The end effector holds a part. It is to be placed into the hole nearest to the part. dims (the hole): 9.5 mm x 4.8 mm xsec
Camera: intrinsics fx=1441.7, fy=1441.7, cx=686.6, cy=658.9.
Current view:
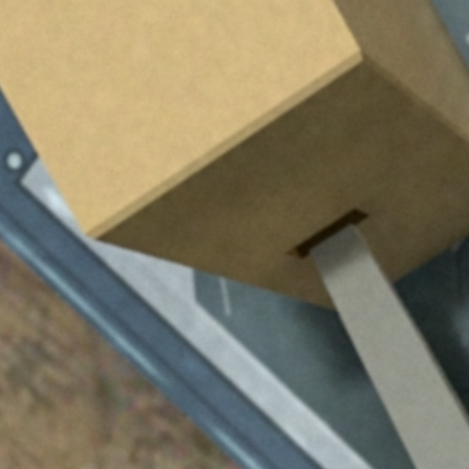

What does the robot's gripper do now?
Tilt the part's tail end 5° farther from the camera, pivoting on its leading end. Then push it straight in.
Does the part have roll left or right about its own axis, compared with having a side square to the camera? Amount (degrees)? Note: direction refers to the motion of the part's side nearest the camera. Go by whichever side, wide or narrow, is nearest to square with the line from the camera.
left, 14°
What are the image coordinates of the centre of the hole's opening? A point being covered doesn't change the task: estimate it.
(327,234)
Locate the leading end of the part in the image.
(333,239)
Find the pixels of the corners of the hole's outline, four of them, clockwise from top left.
(284,253), (354,207), (370,215), (301,259)
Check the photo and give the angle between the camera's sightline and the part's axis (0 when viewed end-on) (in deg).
67°
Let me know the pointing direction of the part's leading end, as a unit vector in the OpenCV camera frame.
[-0.48, -0.88, 0.05]
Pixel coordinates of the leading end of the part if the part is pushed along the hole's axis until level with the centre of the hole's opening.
(330,234)
